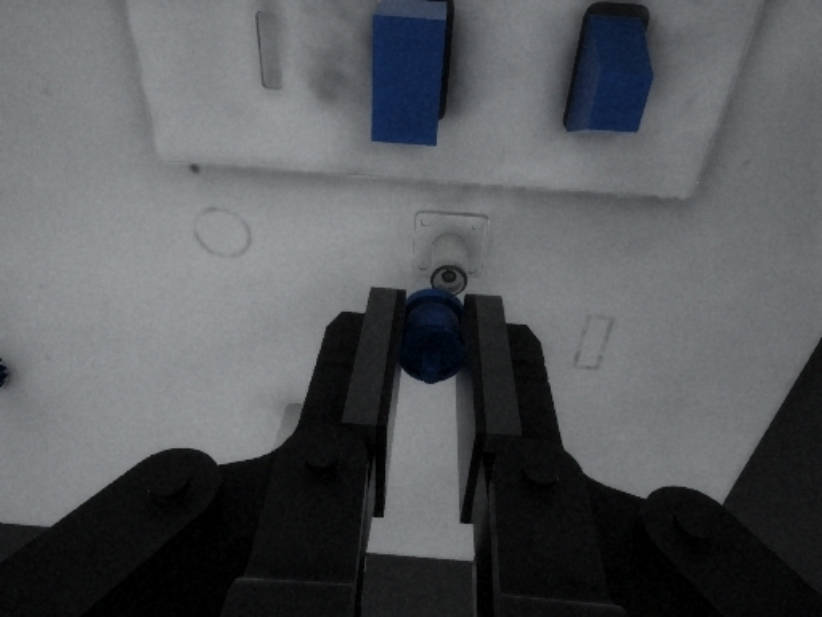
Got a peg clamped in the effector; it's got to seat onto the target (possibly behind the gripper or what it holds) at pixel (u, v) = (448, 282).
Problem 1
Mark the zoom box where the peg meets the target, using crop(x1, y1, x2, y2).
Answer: crop(340, 260, 540, 460)
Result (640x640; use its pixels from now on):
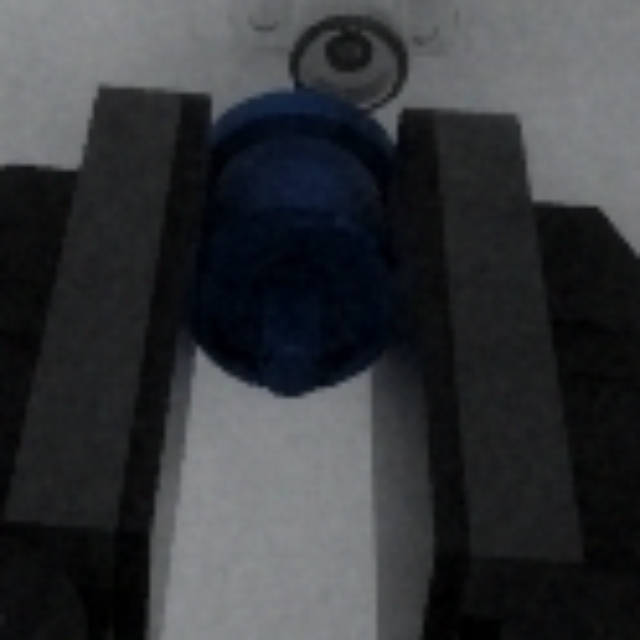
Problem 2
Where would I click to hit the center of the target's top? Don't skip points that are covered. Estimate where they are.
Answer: (349, 69)
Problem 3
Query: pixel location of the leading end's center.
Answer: (296, 181)
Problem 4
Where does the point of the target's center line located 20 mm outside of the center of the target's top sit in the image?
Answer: (347, 250)
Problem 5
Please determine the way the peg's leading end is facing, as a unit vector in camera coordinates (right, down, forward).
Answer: [0.05, -0.48, 0.88]
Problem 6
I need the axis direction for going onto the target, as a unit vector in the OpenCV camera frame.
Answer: [0.06, -0.59, 0.80]
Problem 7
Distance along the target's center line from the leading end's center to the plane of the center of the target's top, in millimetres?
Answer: 11 mm
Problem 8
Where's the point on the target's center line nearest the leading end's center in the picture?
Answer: (348, 163)
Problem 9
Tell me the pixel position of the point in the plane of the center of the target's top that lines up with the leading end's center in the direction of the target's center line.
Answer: (300, 88)
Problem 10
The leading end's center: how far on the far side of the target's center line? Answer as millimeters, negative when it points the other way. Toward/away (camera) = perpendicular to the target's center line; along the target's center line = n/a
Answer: +2
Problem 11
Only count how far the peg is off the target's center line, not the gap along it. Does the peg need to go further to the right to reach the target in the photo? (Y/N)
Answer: Y
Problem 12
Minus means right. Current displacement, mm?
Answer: 3 mm
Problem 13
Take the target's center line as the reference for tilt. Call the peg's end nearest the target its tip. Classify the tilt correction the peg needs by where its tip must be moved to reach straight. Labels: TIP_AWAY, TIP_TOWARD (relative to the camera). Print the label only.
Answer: TIP_TOWARD
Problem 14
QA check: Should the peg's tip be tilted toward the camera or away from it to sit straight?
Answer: The tip should be tilted 8° toward the camera.
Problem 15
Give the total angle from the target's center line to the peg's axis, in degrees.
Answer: 8 deg
